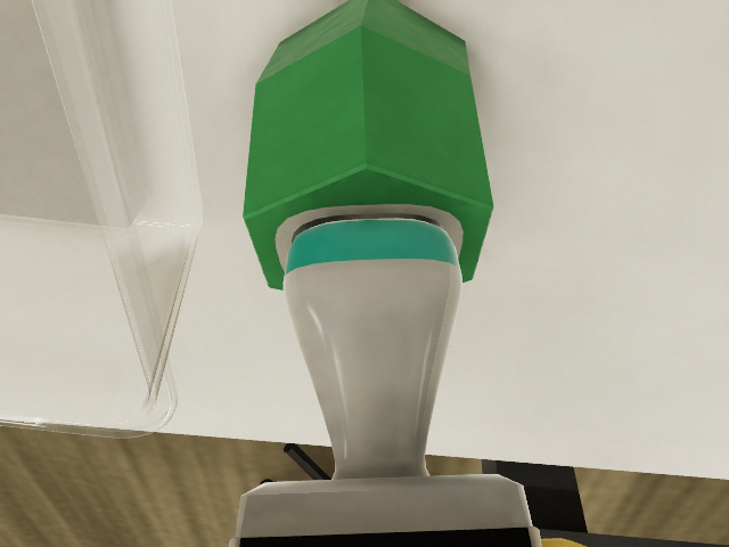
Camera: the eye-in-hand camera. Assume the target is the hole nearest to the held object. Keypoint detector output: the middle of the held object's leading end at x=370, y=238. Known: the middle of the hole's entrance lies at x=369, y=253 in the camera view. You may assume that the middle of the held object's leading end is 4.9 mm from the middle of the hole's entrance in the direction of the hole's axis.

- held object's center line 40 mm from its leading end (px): x=381, y=500
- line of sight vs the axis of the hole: 58°
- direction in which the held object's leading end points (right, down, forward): [-0.03, -0.93, 0.38]
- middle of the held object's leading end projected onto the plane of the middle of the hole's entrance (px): x=369, y=214

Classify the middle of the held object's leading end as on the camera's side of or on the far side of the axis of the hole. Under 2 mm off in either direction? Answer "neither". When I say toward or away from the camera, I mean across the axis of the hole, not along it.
camera's side

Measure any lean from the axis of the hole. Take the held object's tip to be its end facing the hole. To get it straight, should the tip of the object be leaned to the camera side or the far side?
Lean it 8° to the far side.
